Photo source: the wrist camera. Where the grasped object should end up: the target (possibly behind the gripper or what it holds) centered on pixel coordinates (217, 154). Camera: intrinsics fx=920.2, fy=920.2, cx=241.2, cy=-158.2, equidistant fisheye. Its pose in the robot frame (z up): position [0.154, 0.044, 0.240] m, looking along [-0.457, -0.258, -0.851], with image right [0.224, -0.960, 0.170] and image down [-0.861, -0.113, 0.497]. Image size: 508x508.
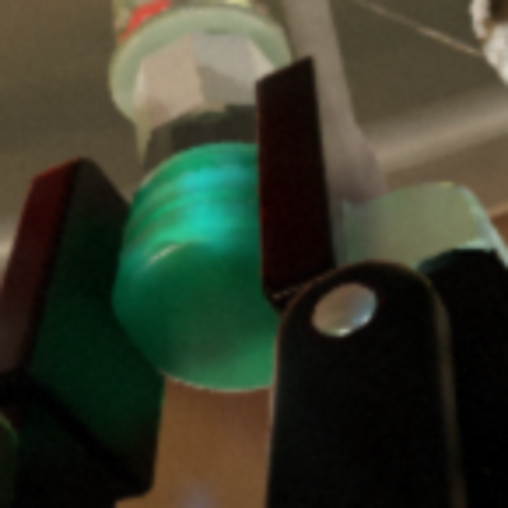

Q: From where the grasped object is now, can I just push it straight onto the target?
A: Not yet. Swing the grasped object's tail end 8° to the right and 19° away from the viewer, pivoting on its leading end. Then slide it straight on.

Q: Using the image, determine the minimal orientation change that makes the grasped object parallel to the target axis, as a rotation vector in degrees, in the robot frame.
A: [14, -16, 0]

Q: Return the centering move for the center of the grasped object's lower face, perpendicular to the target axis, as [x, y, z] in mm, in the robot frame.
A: [-0.1, -0.1, 0.0]
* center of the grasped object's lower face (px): (232,229)
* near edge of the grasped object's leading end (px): (219,140)
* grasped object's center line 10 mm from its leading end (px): (231,280)
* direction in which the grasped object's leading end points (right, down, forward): [0.01, -0.21, 0.98]

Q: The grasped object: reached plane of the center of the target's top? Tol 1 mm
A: no
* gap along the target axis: 12 mm
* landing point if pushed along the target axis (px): (217,153)
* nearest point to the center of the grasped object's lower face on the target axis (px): (233,229)
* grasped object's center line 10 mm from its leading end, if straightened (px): (247,297)
